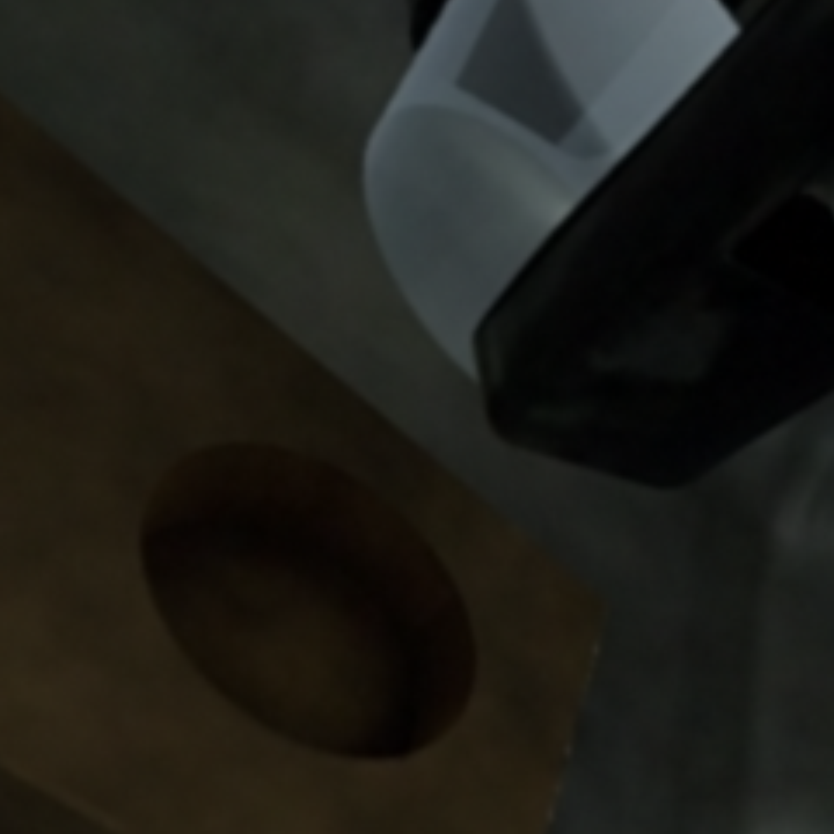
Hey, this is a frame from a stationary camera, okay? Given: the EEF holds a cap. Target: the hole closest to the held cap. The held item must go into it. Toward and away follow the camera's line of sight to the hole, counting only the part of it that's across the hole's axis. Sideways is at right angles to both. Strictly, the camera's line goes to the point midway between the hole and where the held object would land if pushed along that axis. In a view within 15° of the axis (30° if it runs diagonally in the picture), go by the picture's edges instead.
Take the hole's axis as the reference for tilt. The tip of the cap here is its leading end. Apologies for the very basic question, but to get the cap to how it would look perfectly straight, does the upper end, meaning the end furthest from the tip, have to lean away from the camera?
Yes

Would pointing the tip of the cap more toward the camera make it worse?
No

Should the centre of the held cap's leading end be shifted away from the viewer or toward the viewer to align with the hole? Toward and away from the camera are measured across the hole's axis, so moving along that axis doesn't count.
toward

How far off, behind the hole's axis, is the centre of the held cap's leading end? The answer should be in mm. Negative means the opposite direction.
21
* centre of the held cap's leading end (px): (525, 272)
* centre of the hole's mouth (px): (326, 595)
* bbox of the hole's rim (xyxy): [140, 442, 476, 758]
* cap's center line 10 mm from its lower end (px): (607, 174)
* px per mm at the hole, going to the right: 12.3
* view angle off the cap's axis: 59 degrees

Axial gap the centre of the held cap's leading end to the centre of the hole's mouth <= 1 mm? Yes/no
no
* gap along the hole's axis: 22 mm
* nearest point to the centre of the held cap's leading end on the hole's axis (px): (472, 412)
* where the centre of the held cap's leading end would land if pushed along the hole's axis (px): (389, 453)
